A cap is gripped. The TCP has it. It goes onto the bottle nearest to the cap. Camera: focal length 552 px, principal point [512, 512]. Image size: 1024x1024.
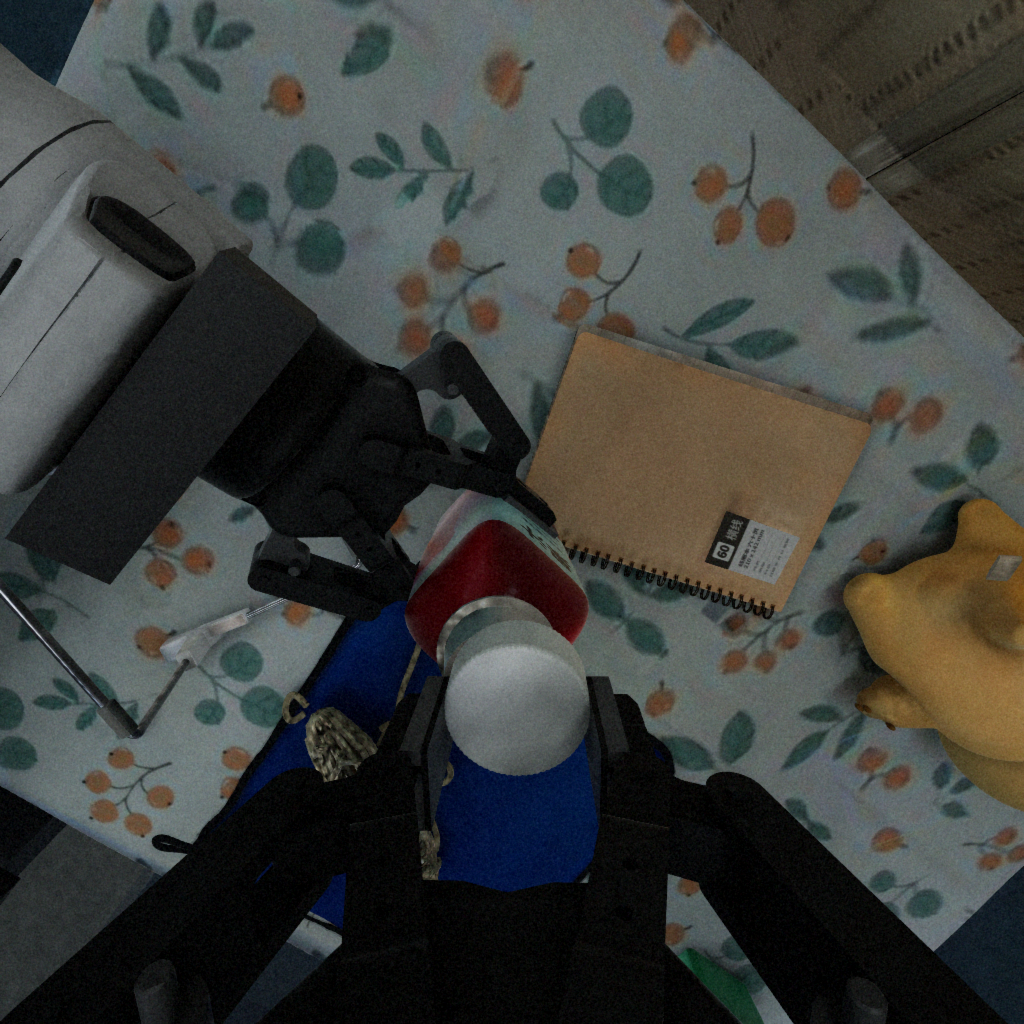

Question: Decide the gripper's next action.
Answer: Tilt the cap's rear end 3° to the right, pivoting on its leading end. Shift the cap 6.1 mm to the left. Then slide it straight on.
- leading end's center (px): [518, 682]
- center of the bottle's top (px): [497, 679]
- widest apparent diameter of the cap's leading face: 135 px
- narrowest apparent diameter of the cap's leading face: 122 px
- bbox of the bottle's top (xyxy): [443, 630, 551, 727]
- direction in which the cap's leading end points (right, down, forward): [0.03, -0.21, 0.98]
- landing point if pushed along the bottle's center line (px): [517, 679]
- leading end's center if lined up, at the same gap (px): [497, 683]
